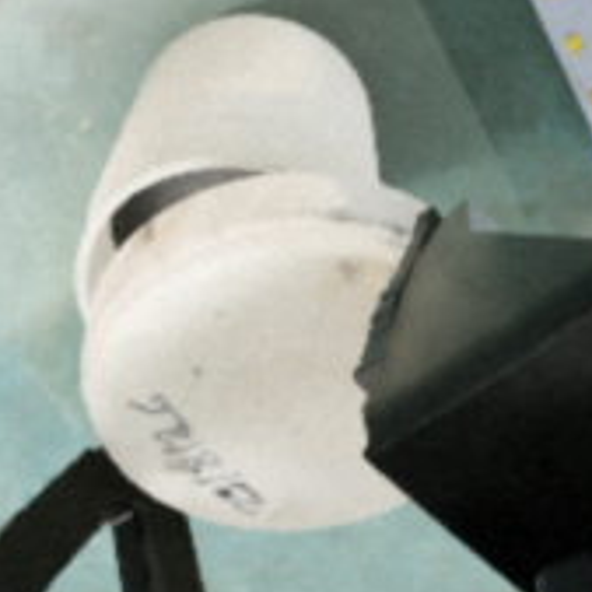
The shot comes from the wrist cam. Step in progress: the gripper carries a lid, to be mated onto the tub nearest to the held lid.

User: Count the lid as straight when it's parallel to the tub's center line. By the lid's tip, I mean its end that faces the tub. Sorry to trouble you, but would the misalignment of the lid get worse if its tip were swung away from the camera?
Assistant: No
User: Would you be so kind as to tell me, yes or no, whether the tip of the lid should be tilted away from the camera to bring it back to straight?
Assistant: Yes
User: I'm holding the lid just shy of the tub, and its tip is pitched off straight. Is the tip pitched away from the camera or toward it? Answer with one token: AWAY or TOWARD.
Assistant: TOWARD
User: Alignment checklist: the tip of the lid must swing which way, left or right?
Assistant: right
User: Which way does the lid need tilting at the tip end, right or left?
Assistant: Right
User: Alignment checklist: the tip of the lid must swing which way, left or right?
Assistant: right
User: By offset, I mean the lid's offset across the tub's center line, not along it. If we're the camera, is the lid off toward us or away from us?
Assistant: toward us
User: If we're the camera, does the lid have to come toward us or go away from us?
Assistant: away from us
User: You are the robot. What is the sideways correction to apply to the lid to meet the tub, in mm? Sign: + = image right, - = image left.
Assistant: -10.7 mm
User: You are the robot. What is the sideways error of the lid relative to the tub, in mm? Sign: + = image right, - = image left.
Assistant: +10.7 mm
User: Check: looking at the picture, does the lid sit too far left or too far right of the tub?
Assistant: Too far right
